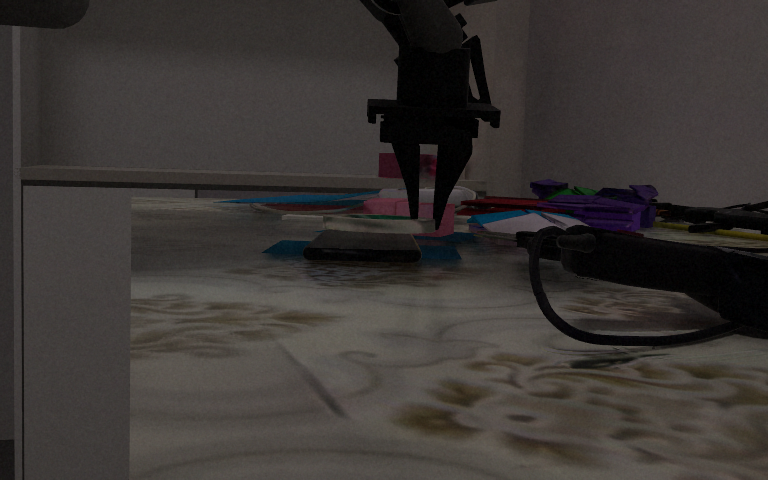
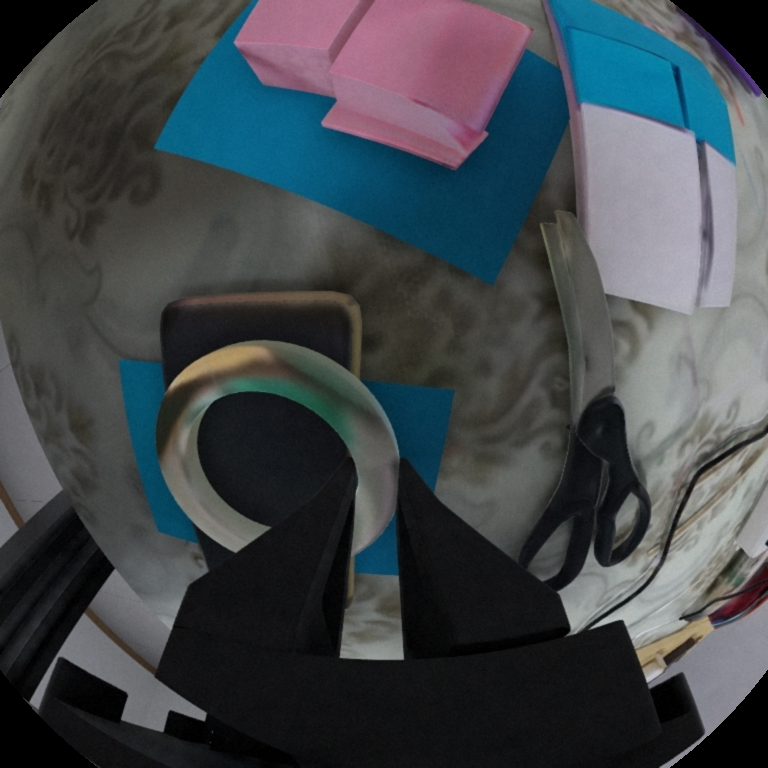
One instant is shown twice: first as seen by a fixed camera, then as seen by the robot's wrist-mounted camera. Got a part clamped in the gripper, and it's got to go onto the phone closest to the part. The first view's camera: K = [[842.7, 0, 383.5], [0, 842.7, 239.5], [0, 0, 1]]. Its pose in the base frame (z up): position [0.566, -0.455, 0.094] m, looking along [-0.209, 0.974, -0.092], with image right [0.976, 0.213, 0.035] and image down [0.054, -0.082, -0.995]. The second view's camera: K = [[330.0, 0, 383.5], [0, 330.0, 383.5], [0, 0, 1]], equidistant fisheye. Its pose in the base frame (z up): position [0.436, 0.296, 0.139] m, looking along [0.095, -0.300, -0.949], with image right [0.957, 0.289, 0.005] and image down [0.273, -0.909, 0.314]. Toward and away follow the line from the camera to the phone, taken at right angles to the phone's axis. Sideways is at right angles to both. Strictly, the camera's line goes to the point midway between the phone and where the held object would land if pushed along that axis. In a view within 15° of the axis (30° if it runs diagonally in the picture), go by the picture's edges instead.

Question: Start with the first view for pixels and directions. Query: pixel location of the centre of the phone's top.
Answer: (364, 238)
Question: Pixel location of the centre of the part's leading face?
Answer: (378, 228)
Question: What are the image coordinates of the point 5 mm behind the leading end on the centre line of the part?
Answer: (379, 222)
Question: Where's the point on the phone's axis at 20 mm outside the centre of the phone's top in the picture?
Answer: (365, 213)
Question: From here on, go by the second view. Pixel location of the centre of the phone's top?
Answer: (257, 497)
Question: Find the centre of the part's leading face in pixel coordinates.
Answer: (273, 465)
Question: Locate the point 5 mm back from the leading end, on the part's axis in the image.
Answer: (269, 472)
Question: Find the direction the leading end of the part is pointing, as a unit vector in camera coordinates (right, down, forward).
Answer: [-0.01, -0.30, 0.95]
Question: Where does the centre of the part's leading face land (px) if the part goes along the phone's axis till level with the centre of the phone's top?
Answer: (277, 457)
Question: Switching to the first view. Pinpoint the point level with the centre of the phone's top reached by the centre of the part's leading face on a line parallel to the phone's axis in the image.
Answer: (378, 236)
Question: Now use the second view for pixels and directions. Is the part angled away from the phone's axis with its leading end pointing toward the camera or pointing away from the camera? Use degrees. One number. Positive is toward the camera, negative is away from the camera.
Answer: -1
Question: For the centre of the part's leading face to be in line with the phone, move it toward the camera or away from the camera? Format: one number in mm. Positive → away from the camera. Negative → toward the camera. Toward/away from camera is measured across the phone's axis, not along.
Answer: 25
